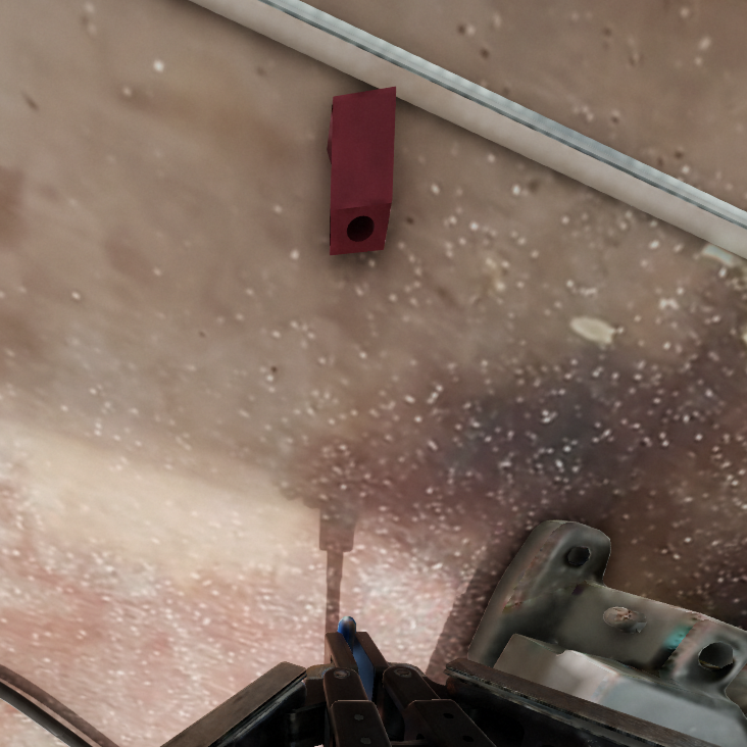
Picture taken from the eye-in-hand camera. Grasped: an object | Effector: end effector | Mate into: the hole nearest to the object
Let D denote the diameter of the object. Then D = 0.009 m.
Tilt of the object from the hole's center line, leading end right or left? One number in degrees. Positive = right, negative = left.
3
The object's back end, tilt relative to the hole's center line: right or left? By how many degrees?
3° left
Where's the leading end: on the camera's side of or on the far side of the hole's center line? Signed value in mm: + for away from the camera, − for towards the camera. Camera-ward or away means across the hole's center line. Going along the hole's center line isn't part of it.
-0.1
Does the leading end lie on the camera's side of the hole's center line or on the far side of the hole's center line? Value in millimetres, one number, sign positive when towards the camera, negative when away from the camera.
0.1
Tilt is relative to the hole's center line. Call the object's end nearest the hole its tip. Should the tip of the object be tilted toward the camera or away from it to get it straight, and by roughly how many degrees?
Away from the camera, 25°
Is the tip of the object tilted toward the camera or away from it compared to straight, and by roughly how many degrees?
Toward the camera, 25°
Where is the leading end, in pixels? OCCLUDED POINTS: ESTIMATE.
(348, 618)
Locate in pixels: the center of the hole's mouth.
(360, 229)
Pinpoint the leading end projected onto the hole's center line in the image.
(348, 618)
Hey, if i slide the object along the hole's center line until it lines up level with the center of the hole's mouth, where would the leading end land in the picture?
(360, 229)
